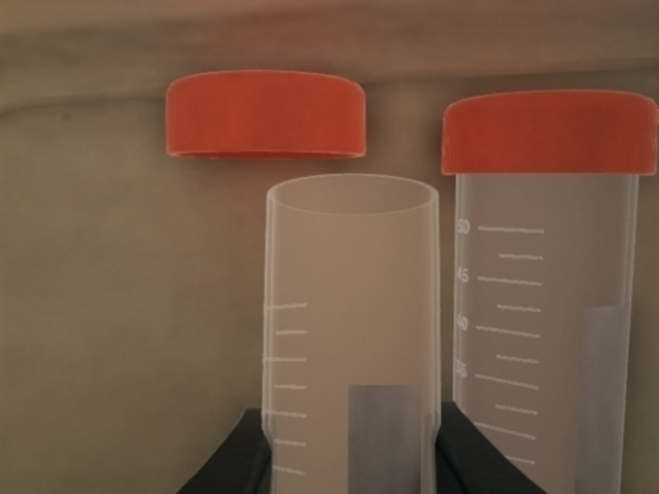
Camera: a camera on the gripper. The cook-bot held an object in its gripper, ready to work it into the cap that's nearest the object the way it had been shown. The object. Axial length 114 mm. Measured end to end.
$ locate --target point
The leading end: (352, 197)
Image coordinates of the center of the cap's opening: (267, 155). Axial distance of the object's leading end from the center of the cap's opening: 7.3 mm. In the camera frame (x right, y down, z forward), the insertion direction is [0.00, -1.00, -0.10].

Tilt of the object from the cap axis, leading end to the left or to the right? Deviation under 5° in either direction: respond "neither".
neither
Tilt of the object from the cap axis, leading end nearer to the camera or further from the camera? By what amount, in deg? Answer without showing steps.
15° further
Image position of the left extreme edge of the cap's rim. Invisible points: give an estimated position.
(176, 155)
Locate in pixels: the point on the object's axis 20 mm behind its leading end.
(351, 311)
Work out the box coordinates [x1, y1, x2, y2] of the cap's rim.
[176, 151, 357, 158]
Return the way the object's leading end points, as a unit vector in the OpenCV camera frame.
[0.01, -0.99, 0.17]
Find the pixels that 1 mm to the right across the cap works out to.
5.6
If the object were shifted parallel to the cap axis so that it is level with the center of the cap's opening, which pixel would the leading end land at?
(352, 155)
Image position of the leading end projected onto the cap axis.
(267, 196)
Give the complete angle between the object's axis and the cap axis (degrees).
15
